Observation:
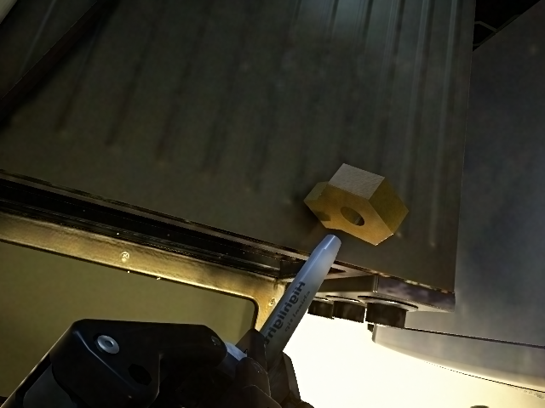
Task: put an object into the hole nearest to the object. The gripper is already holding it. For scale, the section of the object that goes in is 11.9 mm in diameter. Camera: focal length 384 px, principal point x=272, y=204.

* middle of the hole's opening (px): x=352, y=216
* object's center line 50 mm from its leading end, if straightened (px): x=281, y=311
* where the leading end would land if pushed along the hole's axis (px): x=350, y=217
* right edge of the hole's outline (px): x=363, y=224
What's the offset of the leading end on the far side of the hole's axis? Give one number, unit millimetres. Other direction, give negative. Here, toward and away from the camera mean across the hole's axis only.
2
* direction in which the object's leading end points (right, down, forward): [0.53, -0.66, 0.53]
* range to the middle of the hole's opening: 22.6 cm
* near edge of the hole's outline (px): x=356, y=211
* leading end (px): x=333, y=239
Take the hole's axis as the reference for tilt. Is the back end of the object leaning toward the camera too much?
Yes
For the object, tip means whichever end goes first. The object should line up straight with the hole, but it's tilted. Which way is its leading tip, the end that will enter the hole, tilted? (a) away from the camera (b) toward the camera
a
